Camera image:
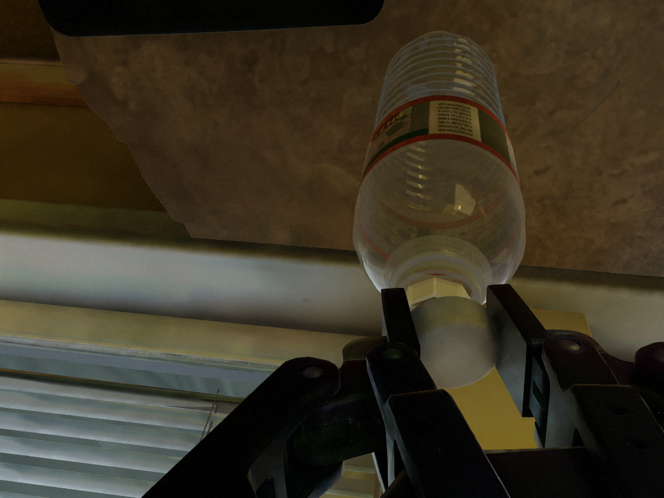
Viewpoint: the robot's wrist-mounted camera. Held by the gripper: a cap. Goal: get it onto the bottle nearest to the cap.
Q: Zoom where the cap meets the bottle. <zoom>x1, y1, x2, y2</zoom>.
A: <zoom>370, 230, 540, 400</zoom>
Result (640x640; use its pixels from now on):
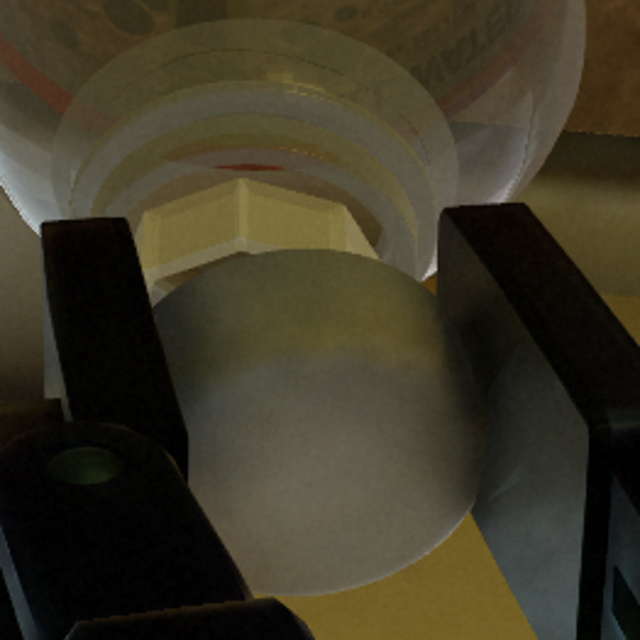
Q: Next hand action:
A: Tilt the cap's back end 9° left and 5° farther from the camera, pivoting on its leading end. Move the cap 3 mm left. Then push it straight on.
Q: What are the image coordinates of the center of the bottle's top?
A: [250, 339]
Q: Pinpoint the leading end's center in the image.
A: [286, 385]
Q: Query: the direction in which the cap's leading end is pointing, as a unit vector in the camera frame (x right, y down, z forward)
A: [0.00, -0.54, 0.84]
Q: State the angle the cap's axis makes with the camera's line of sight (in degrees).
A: 42°
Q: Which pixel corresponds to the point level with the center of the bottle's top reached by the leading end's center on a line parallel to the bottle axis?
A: [286, 336]
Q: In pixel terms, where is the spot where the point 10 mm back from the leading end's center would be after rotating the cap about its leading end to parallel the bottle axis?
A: [287, 481]
